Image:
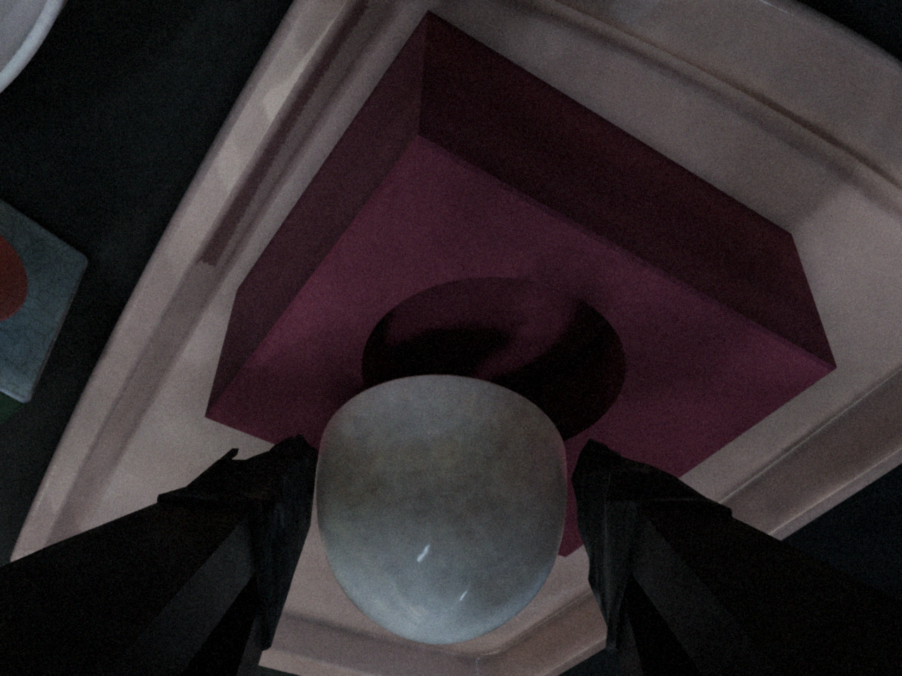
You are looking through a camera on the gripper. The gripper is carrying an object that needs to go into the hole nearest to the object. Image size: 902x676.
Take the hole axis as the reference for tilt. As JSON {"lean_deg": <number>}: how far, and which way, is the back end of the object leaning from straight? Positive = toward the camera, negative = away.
{"lean_deg": 2}
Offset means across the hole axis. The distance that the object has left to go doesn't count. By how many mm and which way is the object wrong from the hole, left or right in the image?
7.7 mm left
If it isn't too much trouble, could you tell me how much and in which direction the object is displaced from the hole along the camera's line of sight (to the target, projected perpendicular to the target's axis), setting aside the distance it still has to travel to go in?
10.3 mm away from the camera
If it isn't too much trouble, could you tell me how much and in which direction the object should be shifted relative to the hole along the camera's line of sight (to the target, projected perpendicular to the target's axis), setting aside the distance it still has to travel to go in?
10.3 mm toward the camera
